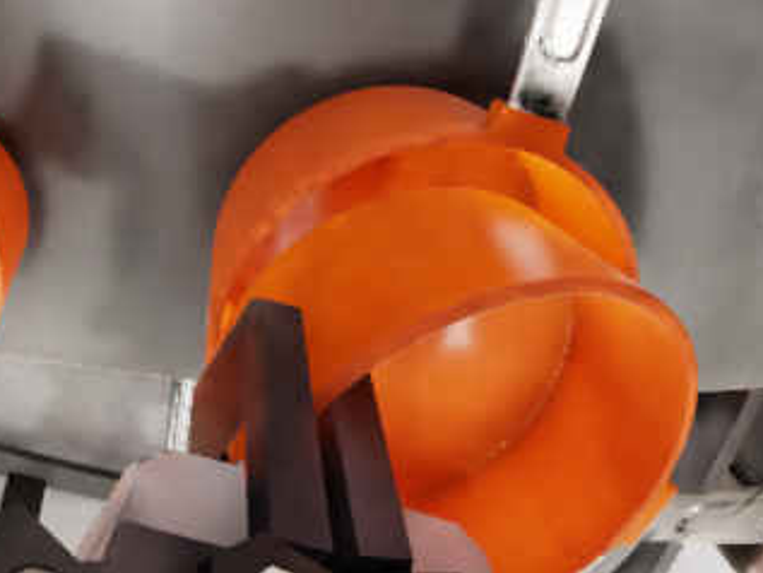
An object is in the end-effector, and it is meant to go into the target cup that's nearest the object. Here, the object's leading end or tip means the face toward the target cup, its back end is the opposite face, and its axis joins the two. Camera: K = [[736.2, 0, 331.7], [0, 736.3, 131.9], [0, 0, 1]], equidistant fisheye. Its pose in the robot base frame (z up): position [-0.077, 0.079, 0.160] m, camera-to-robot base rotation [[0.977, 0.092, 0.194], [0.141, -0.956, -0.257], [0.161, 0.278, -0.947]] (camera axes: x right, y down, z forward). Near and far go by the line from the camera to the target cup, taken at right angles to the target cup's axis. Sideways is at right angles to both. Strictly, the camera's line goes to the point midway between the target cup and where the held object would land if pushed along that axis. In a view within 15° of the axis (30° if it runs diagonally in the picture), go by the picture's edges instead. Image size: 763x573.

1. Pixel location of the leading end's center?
[407, 367]
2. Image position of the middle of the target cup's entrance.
[439, 352]
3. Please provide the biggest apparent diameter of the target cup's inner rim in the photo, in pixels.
431 px
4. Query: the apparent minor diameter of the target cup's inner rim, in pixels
341 px
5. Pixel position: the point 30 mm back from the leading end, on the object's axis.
[479, 483]
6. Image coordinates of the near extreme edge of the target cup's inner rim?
[352, 168]
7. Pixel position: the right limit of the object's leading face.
[573, 268]
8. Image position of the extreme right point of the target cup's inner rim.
[627, 251]
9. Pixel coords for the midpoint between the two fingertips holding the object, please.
[271, 367]
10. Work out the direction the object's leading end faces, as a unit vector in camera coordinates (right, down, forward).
[-0.27, -0.32, 0.91]
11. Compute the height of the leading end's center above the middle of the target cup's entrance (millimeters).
9.5 mm
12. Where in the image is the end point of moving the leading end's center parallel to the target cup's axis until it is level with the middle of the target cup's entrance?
[394, 339]
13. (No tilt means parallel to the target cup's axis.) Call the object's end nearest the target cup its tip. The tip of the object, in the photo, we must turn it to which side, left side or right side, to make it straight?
right
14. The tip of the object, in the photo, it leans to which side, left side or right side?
left
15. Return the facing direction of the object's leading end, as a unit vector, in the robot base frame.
[-0.12, 0.04, -0.99]
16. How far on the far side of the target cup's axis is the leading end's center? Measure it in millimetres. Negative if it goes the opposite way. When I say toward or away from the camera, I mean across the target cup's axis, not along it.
-7.5
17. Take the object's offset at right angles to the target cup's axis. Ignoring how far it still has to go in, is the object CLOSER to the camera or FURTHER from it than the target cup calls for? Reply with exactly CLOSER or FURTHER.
CLOSER
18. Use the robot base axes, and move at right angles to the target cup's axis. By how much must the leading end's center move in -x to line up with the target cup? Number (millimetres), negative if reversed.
-9.5
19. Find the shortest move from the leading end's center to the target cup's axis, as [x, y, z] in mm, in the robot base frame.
[9.5, -2.8, 0.0]
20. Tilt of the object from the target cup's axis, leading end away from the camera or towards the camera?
towards
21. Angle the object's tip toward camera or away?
away
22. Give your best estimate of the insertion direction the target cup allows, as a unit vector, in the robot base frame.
[0.00, 0.00, -1.00]
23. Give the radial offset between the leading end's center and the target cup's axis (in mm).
9.9 mm
